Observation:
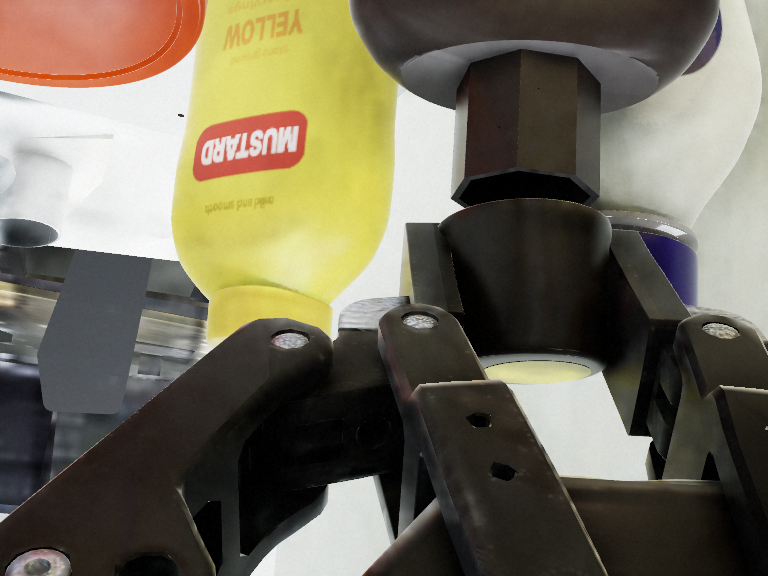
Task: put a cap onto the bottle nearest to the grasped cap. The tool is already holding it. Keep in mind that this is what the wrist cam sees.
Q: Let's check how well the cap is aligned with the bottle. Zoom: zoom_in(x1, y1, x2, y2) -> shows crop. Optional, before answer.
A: zoom_in(380, 160, 660, 440)
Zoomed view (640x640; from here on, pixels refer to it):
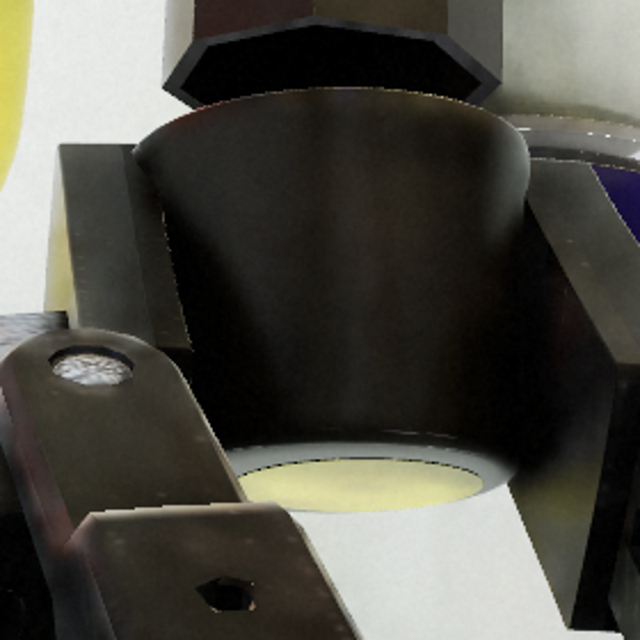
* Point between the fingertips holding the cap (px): [307, 262]
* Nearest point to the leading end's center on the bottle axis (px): [327, 133]
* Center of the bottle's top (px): [328, 85]
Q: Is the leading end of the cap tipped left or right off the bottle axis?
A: Left
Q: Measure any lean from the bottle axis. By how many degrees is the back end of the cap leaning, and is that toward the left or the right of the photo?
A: 3°, toward the right.
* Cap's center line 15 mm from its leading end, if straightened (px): [319, 341]
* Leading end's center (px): [325, 162]
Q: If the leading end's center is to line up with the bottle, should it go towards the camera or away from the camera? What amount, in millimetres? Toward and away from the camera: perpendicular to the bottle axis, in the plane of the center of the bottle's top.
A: 6 mm towards
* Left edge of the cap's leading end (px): [127, 168]
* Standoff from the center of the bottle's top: 4 mm
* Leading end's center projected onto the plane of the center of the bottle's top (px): [326, 116]
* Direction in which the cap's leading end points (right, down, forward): [0.02, -0.96, 0.30]
